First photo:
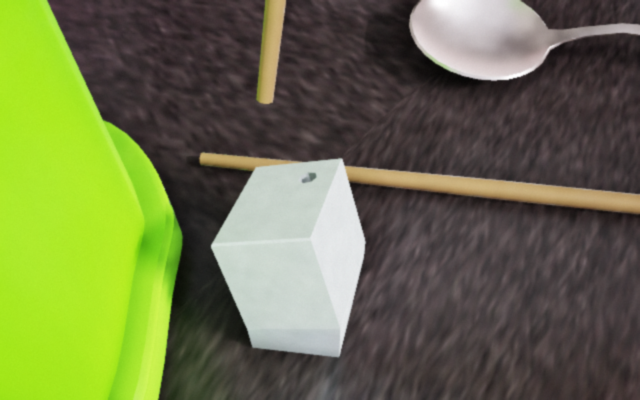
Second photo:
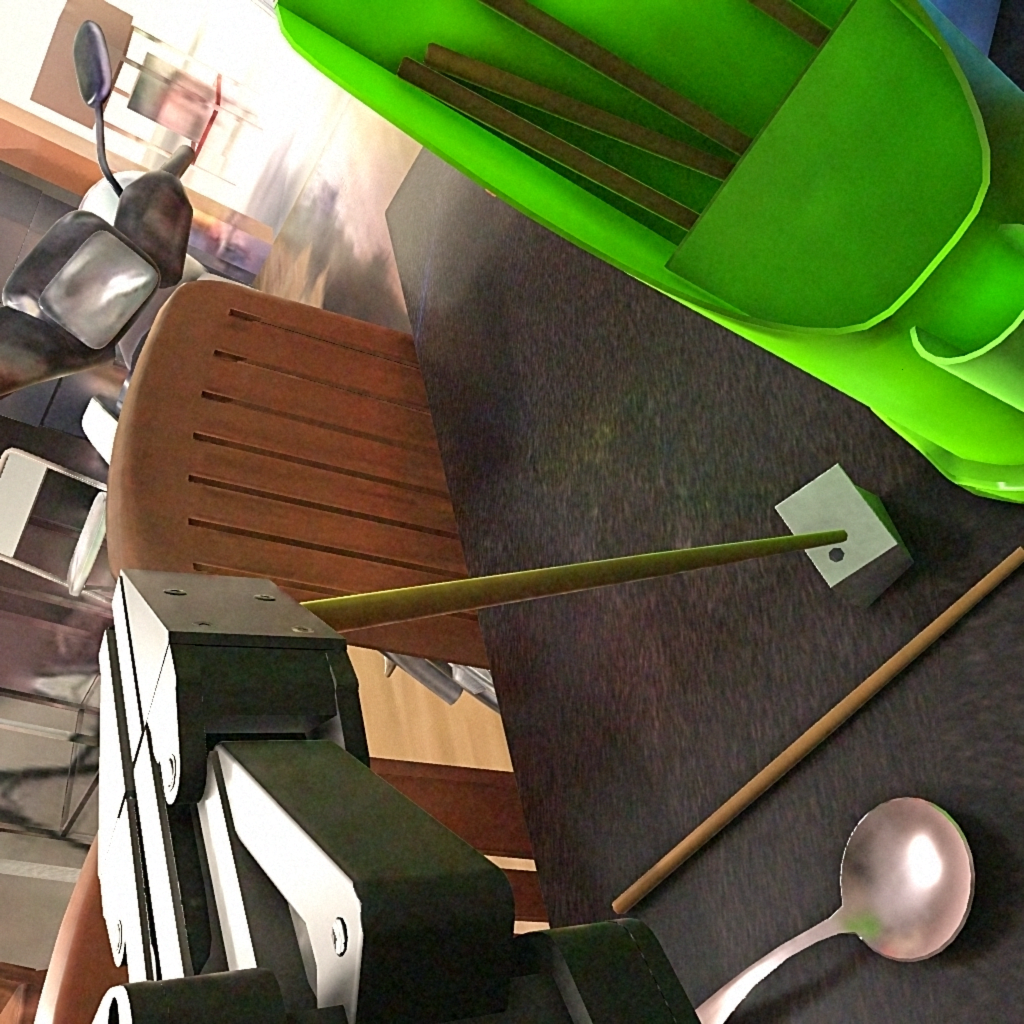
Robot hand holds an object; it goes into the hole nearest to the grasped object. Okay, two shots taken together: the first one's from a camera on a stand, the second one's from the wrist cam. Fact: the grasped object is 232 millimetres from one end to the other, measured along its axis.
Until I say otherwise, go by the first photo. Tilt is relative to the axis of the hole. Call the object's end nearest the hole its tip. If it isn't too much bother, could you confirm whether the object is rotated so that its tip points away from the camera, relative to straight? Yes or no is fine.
Yes
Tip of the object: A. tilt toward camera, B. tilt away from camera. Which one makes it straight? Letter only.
A
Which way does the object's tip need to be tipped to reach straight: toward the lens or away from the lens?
Toward the lens, by 6°.
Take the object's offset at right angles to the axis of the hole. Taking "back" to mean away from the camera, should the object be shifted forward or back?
forward
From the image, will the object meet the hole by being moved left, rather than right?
No
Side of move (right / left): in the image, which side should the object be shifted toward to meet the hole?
Right
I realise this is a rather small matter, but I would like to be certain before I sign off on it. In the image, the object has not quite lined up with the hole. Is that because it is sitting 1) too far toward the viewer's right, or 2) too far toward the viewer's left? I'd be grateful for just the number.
2
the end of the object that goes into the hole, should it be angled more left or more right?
right
